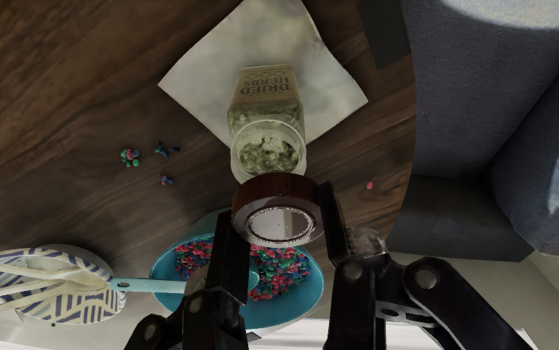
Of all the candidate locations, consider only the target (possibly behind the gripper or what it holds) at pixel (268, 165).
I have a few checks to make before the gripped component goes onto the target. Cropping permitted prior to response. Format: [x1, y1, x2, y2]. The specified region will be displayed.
[150, 90, 330, 270]
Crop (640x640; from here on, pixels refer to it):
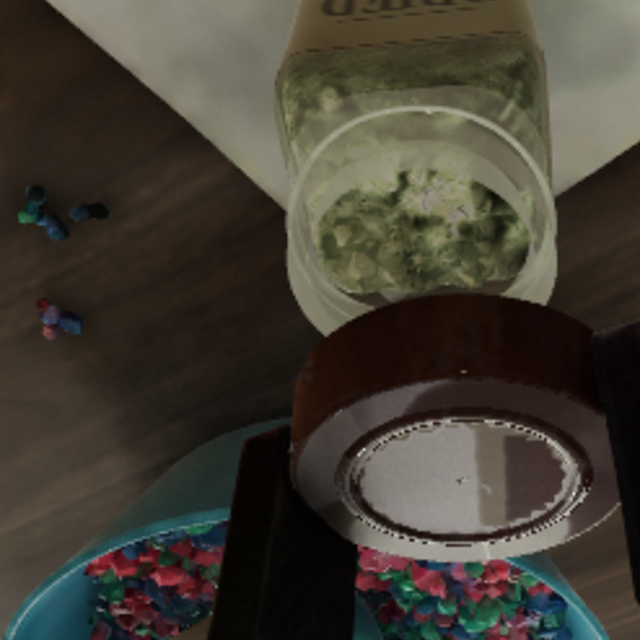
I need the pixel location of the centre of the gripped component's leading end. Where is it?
(461, 403)
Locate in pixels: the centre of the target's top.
(422, 269)
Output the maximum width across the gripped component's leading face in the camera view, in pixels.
331 px
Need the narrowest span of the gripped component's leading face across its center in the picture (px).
199 px
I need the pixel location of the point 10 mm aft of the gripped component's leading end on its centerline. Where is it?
(463, 466)
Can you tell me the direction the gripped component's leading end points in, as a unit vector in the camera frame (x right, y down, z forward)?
[-0.03, -0.74, 0.68]
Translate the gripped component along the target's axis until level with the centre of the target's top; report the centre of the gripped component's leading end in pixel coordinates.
(458, 337)
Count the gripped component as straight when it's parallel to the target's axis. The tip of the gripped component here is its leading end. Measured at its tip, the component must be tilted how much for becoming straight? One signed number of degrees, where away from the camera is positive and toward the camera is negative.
+11°
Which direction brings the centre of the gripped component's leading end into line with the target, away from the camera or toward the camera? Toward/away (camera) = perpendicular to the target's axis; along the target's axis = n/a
toward
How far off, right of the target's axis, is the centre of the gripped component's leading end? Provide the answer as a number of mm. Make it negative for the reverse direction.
+5.0
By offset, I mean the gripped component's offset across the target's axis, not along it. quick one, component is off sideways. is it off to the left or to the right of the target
to the right
